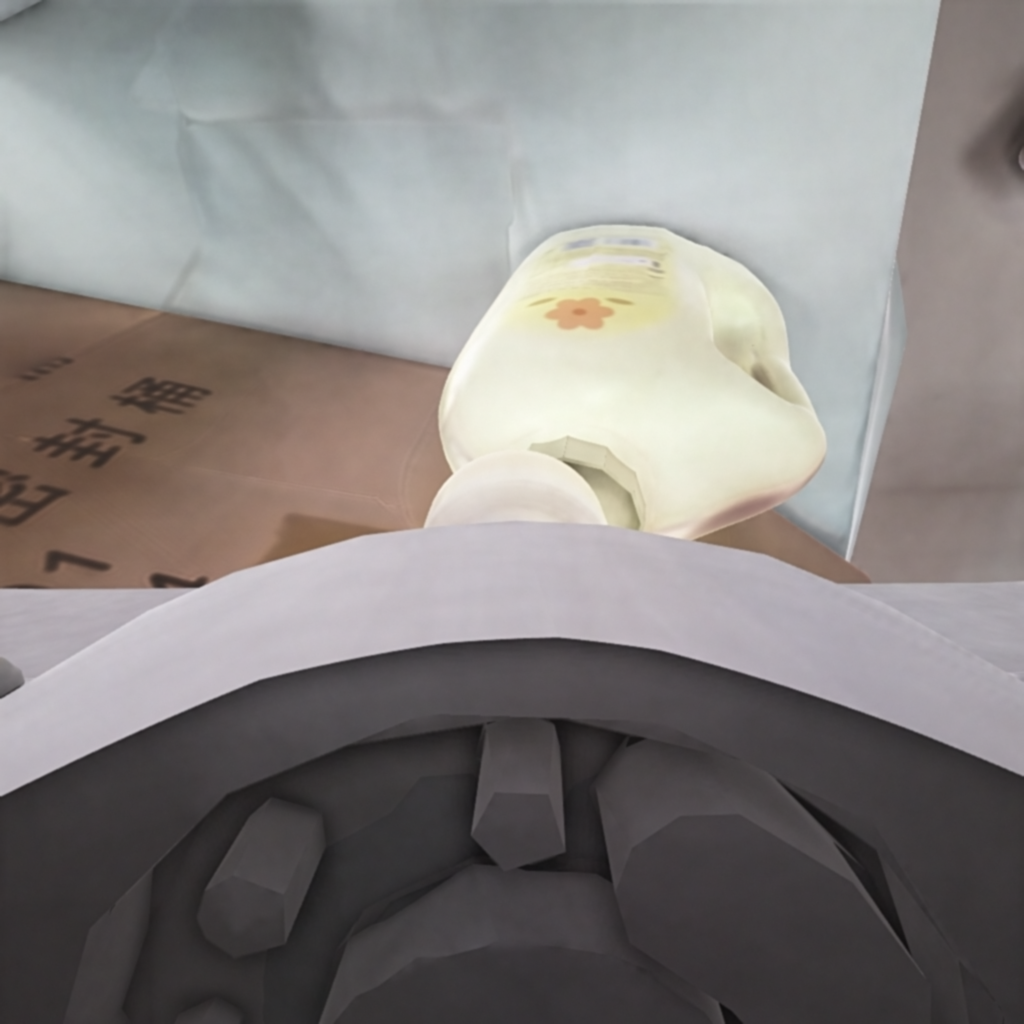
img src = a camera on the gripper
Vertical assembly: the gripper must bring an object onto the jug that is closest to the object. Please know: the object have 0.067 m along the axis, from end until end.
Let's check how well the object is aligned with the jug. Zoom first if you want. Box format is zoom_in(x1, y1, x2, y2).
zoom_in(290, 310, 660, 680)
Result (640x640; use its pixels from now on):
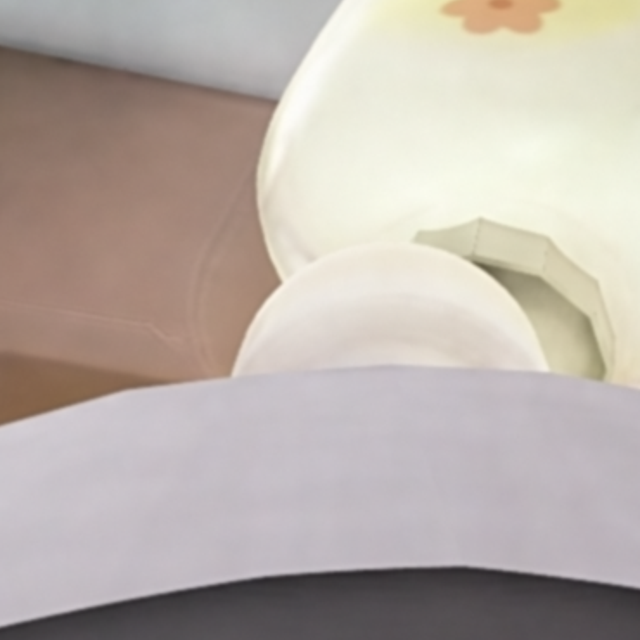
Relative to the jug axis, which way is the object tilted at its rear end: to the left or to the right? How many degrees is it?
6 degrees right
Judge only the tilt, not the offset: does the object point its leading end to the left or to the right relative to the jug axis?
left
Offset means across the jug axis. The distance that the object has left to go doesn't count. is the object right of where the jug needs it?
no
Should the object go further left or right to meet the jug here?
right
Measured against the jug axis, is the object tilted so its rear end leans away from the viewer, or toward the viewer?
toward
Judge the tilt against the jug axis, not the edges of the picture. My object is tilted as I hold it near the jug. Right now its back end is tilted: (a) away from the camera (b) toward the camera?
b
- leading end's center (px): [390, 392]
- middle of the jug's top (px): [480, 368]
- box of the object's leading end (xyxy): [237, 240, 544, 533]
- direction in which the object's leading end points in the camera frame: [0.01, -0.27, 0.96]
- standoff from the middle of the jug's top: 15 mm
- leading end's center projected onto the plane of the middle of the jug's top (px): [403, 348]
